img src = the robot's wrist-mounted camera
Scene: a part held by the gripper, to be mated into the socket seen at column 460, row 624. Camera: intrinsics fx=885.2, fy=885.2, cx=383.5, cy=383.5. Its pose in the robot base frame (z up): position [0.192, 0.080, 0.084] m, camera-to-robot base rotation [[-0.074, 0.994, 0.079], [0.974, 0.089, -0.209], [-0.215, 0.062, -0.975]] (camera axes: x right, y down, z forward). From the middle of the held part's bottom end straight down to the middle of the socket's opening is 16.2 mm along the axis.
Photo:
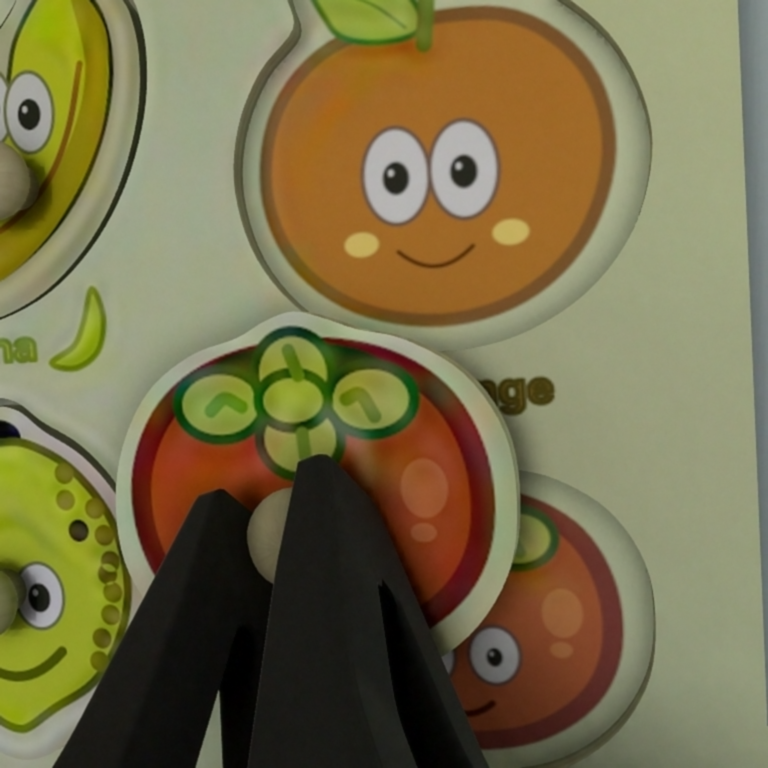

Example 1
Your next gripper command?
Tilt the part's tail end 2 deg right, pivoting on its leading end. Shift the part 17.2 mm right and 20.9 mm down in the image. Then push it straight in.
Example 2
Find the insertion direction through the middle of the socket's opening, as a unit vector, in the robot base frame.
[0.00, 0.00, -1.00]
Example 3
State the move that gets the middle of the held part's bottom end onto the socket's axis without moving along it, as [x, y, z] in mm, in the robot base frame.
[19.5, 18.7, 0.0]
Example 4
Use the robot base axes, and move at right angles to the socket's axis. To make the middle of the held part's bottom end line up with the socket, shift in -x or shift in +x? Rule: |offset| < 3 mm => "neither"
+x
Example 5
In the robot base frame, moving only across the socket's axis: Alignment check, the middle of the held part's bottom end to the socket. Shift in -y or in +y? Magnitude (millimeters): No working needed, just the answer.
18.7 mm +y
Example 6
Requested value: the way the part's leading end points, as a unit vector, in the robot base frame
[-0.01, 0.04, -1.00]
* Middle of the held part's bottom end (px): (313, 497)
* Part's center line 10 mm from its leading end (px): (285, 514)
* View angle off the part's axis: 22 deg
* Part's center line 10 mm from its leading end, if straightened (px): (288, 513)
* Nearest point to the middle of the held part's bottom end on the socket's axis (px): (443, 666)
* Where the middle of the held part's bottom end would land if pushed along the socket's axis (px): (345, 477)
